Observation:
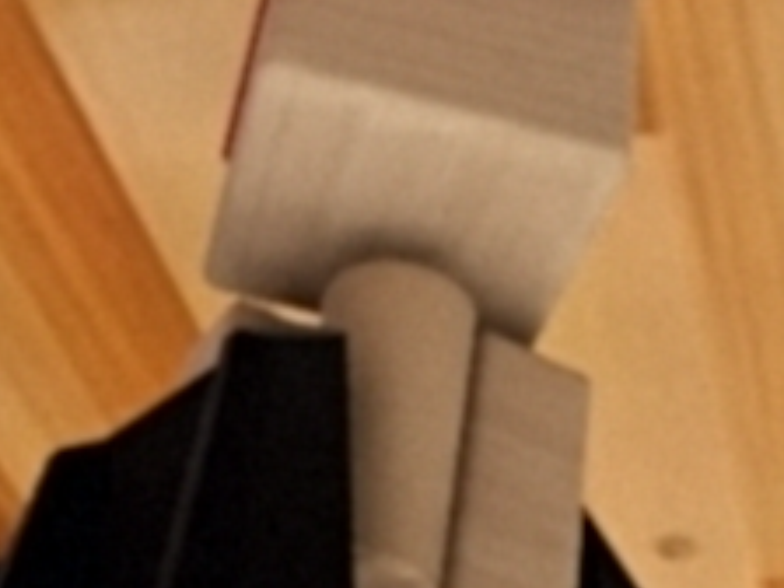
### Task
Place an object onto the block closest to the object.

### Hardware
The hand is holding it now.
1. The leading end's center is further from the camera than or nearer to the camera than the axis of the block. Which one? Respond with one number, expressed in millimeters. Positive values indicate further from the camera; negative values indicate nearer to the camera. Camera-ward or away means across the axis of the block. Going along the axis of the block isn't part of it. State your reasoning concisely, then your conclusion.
Leading end at (387, 363), block at (401, 236)
Gap along the axis ≈ 3.3 mm
Pushed straight on, it lands at (391, 332)
Its miss has a component of 96.5 px further from the camera
Scale that way ≈ 7.39 px/mm
Offset = 96.5 / 7.39 = 13.1 mm
Answer: +13.1
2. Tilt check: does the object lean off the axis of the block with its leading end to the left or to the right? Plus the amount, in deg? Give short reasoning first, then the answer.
Leading end at (387, 363)
10 mm back along its center line: (369, 464)
If it were straight, that would be at (373, 463)
The difference has a component of 3.0 px to the left
At about 12.36 px/mm, that's 3.0 / 12.36 = 0.2 mm
Its back end leans asin(0.2 / 10) = 1° that way, so its leading end points to the right
Answer: right, 1°
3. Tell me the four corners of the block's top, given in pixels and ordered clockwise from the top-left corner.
(257, 72), (636, 166), (524, 375), (197, 296)
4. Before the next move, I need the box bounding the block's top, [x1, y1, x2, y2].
[197, 72, 636, 375]
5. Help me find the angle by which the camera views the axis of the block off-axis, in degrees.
51°
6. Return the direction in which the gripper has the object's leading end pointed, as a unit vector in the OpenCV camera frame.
[0.17, -0.75, 0.63]
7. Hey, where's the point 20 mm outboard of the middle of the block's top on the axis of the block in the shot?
(371, 445)
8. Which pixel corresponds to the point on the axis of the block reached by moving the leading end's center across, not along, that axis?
(397, 267)
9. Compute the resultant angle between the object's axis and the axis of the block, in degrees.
2°
